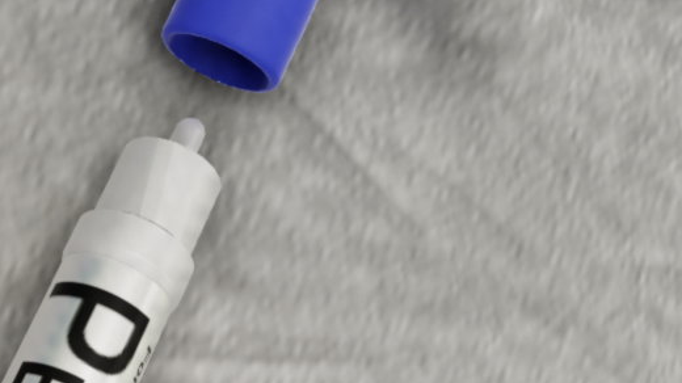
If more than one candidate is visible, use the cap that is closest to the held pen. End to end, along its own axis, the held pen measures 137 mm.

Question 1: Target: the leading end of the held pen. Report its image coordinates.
(195, 120)
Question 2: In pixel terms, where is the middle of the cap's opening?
(218, 62)
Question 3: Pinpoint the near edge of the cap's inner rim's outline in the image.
(226, 46)
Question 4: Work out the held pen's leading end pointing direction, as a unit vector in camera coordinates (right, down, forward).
[0.36, -0.80, 0.48]
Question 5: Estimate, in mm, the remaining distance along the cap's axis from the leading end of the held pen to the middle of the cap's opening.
9.2 mm
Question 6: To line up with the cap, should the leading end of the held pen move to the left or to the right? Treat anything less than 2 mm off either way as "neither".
neither
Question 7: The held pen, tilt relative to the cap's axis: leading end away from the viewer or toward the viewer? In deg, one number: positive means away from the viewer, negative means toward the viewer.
+15
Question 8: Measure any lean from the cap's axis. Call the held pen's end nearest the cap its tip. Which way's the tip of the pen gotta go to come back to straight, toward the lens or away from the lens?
Toward
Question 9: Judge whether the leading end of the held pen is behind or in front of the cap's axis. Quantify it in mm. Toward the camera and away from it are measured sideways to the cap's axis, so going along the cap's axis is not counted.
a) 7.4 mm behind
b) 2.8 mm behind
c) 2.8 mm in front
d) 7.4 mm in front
c
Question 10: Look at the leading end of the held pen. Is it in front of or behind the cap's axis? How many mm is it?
2.8 mm in front
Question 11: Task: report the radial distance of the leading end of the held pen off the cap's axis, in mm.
2.8
